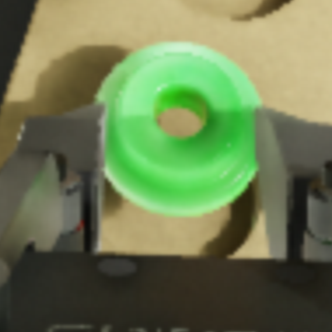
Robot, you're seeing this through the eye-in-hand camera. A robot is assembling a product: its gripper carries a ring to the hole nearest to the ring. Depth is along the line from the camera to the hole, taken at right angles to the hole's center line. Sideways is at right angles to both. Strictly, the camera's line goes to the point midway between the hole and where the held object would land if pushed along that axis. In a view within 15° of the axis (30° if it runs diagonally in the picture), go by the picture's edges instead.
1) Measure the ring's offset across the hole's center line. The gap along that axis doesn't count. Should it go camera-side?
Yes.

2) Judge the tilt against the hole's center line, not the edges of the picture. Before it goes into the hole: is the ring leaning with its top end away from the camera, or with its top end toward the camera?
toward

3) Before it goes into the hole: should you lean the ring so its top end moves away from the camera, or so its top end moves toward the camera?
away

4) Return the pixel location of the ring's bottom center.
[177, 132]

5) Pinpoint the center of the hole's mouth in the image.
[170, 173]

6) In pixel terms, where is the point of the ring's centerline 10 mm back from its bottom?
[179, 115]

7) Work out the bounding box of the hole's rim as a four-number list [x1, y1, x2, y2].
[76, 86, 264, 269]

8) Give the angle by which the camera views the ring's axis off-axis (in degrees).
18

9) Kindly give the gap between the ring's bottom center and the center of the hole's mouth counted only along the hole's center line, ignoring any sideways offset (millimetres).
13

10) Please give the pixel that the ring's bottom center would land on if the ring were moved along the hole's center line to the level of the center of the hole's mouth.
[164, 160]

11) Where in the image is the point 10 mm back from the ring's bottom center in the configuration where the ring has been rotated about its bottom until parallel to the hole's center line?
[189, 108]
